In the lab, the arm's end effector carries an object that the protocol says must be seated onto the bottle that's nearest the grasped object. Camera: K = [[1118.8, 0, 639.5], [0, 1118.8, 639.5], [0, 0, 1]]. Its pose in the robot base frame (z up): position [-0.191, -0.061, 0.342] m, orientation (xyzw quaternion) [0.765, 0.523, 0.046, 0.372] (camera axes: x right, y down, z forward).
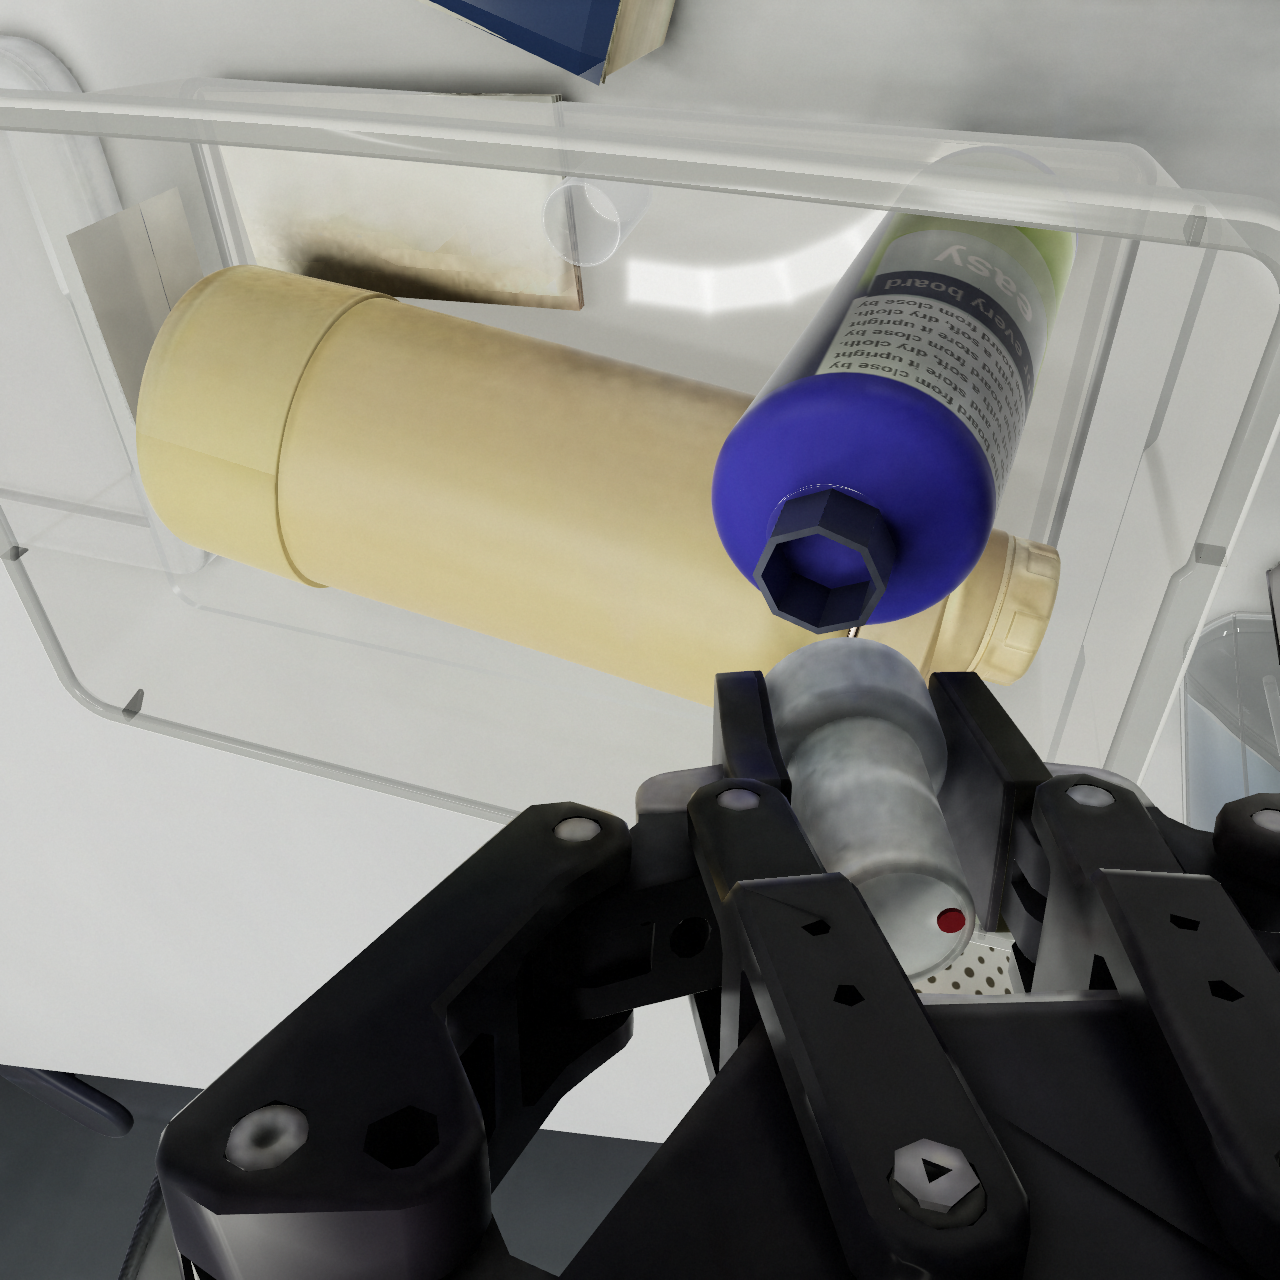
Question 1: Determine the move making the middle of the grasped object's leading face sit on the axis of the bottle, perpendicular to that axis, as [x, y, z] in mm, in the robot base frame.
[-8.3, -5.9, 0.0]
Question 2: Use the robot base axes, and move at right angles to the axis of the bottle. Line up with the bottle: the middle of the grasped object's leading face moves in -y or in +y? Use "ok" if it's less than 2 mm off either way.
-y
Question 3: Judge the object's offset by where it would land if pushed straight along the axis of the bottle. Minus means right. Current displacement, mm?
-9.7 mm
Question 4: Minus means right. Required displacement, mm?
9.7 mm
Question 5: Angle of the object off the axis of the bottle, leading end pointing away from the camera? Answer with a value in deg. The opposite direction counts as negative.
17
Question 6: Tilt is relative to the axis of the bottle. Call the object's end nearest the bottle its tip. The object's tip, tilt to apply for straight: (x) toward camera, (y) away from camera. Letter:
x
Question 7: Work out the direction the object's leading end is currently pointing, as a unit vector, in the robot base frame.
[0.06, -0.40, -0.91]
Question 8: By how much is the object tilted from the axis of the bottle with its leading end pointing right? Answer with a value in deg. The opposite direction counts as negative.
-17
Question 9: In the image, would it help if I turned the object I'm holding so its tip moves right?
Yes
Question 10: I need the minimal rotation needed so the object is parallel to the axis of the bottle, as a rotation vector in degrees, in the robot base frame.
[24, 4, 0]
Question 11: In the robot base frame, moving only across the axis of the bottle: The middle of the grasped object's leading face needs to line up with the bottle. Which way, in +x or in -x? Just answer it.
-x
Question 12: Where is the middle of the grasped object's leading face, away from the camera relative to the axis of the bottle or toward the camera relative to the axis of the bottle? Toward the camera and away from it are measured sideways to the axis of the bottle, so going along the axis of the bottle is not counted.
Away
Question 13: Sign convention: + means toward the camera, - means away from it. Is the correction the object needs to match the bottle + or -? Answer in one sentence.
The correction is +.
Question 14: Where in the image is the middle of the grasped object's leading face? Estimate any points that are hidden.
(838, 717)
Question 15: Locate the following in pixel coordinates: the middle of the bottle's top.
(818, 582)
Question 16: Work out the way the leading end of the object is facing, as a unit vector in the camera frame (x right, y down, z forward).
[-0.02, -0.45, 0.89]
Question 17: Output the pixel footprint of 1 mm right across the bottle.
5.9
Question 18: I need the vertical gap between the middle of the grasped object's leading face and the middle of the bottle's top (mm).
26.4
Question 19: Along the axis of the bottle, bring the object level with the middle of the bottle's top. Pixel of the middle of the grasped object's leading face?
(868, 613)
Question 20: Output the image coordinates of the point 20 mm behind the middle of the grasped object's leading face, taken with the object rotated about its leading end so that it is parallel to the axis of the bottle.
(811, 811)
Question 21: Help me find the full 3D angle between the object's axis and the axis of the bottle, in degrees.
24
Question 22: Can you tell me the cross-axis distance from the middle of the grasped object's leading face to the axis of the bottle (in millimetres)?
10.2
